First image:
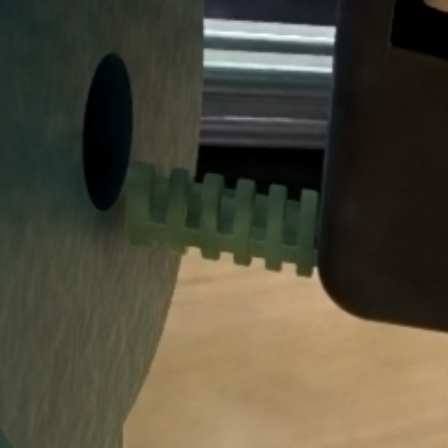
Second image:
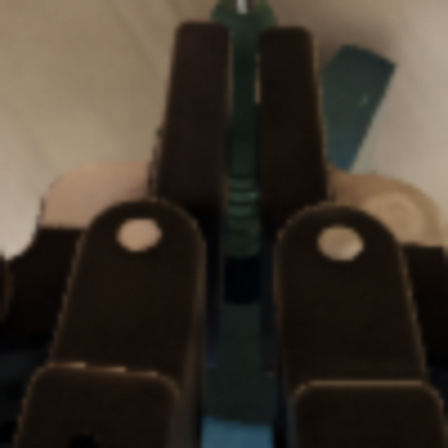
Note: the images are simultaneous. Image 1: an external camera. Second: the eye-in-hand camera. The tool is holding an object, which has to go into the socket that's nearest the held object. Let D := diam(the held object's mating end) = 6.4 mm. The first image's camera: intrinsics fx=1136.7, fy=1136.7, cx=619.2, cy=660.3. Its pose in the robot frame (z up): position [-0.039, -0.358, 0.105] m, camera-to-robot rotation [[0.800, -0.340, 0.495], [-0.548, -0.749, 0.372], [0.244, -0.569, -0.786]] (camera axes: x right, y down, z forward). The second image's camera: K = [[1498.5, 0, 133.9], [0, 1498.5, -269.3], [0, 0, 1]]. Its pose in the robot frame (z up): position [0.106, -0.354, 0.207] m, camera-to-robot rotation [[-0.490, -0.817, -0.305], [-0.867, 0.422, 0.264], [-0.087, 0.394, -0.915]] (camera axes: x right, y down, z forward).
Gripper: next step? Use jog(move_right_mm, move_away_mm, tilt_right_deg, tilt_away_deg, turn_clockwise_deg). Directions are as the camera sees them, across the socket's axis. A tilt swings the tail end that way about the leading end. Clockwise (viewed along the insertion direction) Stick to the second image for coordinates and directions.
jog(0.2, -4.7, 9, 0, 0)
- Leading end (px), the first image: x=131, y=203
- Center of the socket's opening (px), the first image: x=109, y=133
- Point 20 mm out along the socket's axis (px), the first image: x=407, y=209
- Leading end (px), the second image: x=239, y=243
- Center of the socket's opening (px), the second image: x=233, y=275
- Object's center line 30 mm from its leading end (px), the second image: x=242, y=49
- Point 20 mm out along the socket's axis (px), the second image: x=261, y=152
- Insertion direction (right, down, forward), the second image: [-0.14, 0.90, 0.40]
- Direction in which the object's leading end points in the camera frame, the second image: [0.01, 0.93, 0.37]
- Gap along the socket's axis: 1 mm
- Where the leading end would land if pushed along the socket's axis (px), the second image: x=237, y=250
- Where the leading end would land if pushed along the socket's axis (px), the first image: x=114, y=199

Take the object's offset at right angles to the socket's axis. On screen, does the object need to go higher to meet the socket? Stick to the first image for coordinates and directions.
Yes

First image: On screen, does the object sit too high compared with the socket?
No
